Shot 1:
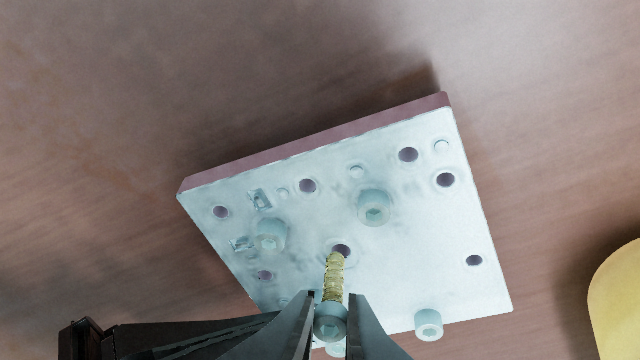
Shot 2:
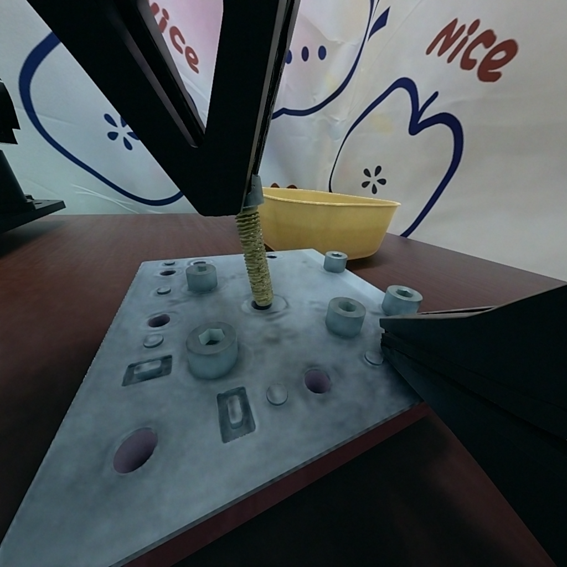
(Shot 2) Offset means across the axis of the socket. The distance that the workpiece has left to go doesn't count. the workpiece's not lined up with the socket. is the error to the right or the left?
to the right

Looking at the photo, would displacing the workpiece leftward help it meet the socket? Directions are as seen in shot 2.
Yes

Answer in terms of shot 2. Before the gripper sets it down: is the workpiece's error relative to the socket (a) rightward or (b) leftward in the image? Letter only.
a

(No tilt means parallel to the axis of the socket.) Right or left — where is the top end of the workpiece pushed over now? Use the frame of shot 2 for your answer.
It is pushed over to the left.

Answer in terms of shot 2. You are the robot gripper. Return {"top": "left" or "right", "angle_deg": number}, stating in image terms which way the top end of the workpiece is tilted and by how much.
{"top": "left", "angle_deg": 11.0}

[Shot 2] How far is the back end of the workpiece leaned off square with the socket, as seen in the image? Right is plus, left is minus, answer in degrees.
-11.0°

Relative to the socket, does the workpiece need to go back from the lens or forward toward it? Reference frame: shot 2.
Back from the lens, 2 mm.

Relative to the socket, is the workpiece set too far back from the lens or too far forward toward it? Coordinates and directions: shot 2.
Too far forward toward the lens, 2 mm.

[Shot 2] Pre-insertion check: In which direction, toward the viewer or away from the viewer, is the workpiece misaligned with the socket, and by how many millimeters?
Toward the viewer, 2 mm
